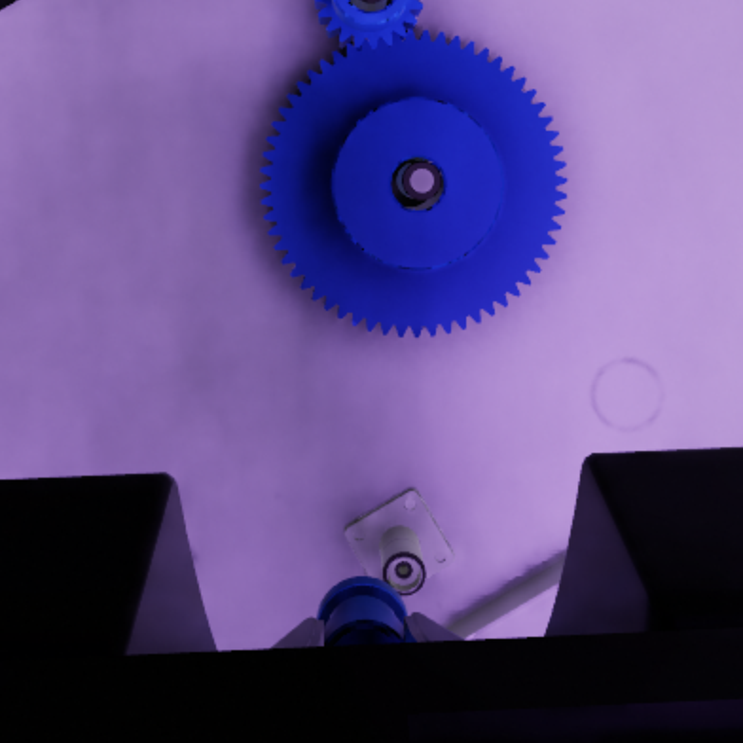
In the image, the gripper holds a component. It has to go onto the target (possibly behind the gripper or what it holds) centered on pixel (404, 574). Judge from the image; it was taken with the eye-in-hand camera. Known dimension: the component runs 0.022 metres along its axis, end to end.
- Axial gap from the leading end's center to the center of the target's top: 33 mm
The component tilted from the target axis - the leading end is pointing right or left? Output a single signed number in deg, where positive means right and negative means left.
0
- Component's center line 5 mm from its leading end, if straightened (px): (362, 635)
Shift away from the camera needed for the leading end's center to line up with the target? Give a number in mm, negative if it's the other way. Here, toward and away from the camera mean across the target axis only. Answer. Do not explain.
+7
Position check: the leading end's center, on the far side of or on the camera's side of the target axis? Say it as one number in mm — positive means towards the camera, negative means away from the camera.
+7
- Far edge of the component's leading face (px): (367, 667)
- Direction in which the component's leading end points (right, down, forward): [0.00, 0.03, 1.00]
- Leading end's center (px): (362, 621)
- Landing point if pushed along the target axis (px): (358, 543)
